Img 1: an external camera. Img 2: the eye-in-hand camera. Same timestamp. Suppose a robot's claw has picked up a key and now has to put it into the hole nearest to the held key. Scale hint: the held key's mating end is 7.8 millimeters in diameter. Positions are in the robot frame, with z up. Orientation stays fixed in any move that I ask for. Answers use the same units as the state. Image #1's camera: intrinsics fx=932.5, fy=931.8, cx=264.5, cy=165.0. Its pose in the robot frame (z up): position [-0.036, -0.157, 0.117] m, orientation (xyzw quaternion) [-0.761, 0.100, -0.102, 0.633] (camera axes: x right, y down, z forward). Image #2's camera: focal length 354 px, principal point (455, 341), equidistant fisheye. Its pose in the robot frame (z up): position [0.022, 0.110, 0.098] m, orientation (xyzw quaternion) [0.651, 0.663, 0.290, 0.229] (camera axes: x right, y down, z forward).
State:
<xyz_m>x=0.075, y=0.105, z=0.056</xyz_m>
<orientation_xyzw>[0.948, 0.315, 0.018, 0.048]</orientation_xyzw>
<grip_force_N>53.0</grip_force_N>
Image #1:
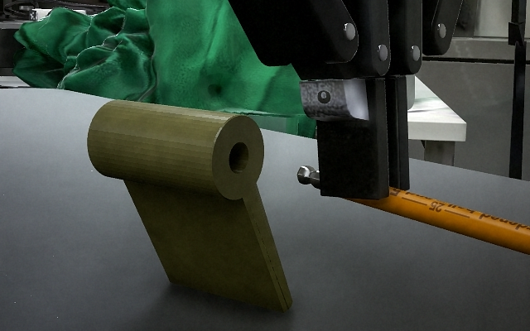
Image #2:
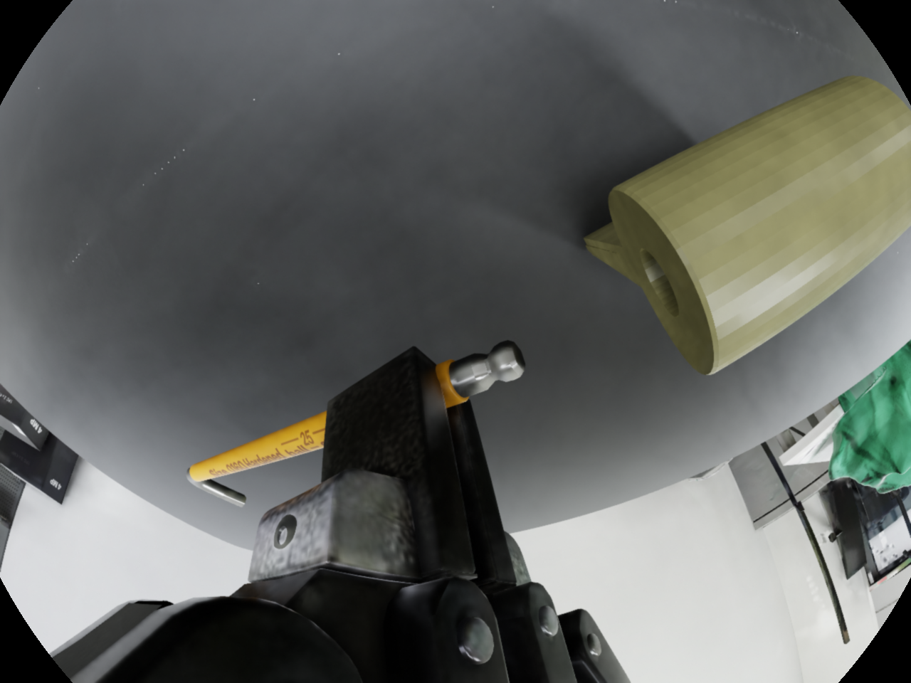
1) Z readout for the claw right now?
0.056
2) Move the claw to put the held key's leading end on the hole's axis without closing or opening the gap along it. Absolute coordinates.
x=0.073, y=0.104, z=0.058
